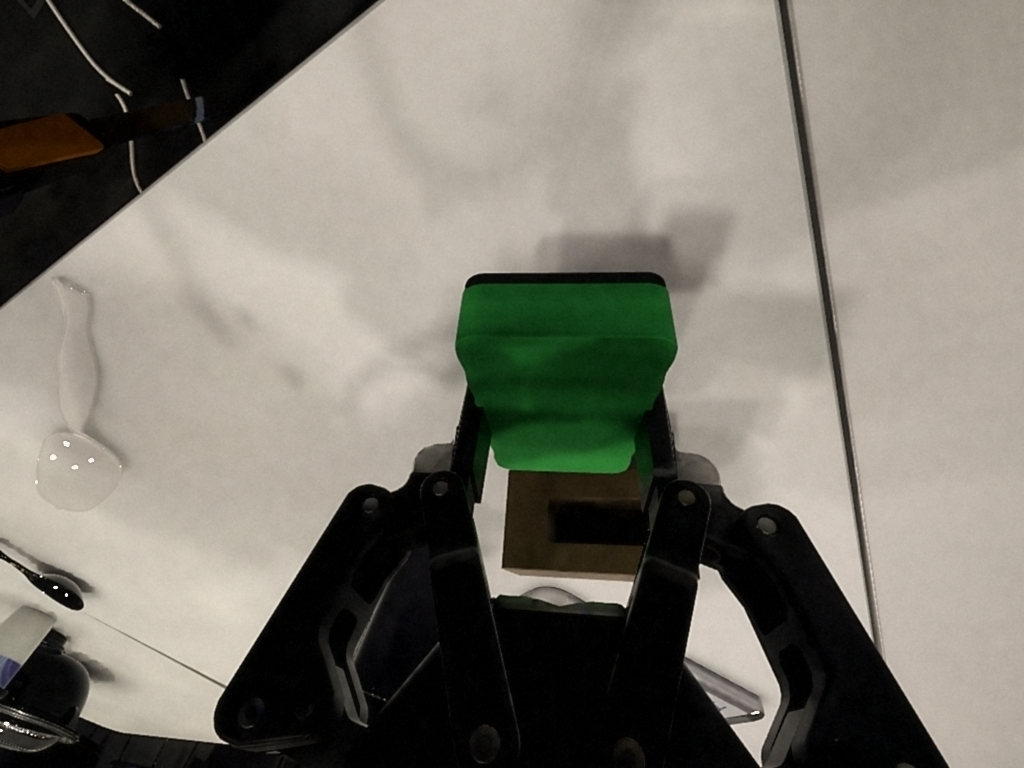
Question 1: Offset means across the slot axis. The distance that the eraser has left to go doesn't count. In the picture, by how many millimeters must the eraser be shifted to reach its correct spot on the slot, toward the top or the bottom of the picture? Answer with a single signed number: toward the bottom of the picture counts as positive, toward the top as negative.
+25.0 mm
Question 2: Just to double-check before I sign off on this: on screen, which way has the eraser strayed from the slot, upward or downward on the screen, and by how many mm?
Upward, 25.0 mm
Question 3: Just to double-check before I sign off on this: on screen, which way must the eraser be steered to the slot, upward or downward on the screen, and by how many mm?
Downward, 25.0 mm
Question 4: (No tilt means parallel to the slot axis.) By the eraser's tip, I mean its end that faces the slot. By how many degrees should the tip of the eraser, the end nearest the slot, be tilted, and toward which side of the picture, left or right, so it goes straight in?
9° to the right
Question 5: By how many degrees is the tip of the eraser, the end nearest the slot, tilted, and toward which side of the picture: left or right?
9° to the left
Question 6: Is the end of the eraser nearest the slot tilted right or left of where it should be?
left
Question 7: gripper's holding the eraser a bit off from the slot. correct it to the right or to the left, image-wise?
to the right
